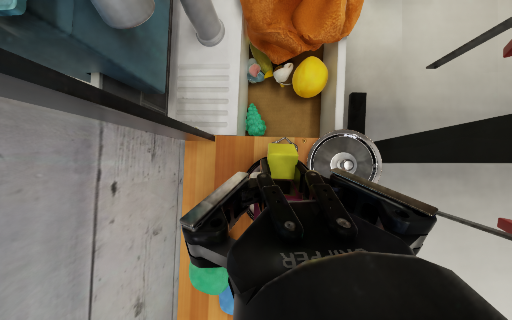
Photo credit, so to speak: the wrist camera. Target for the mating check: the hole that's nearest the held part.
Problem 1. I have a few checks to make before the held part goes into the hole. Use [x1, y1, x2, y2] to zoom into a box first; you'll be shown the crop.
[230, 130, 330, 230]
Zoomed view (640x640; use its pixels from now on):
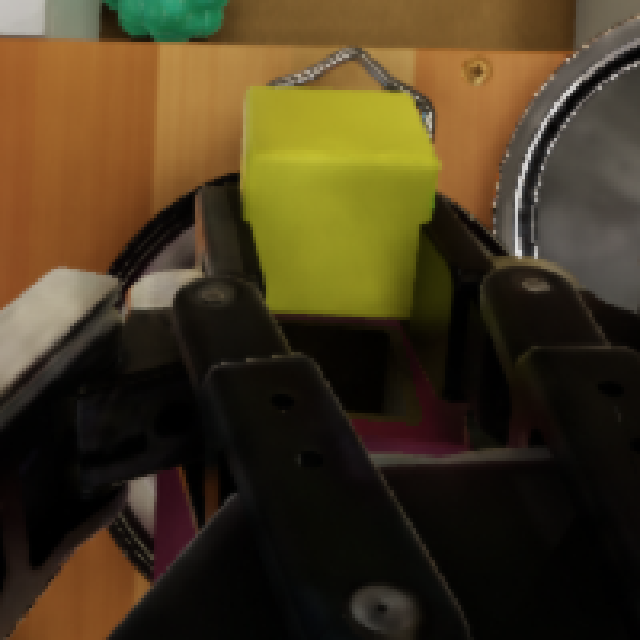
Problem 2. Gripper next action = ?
Tilt the held part's tail end 10 deg away from the camera, pivoting on its leading end. Turn it 3 deg clockwise, as seen from its tail end. Move the held part 1.5 mm left and 7.6 mm towards the camera. Then guide it straight in.
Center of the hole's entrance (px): (304, 362)
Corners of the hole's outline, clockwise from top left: (219, 318), (388, 331), (408, 416), (205, 400)
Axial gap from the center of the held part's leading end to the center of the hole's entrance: 14.2 mm
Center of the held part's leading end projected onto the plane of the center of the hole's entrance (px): (314, 345)
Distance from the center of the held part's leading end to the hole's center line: 7.7 mm
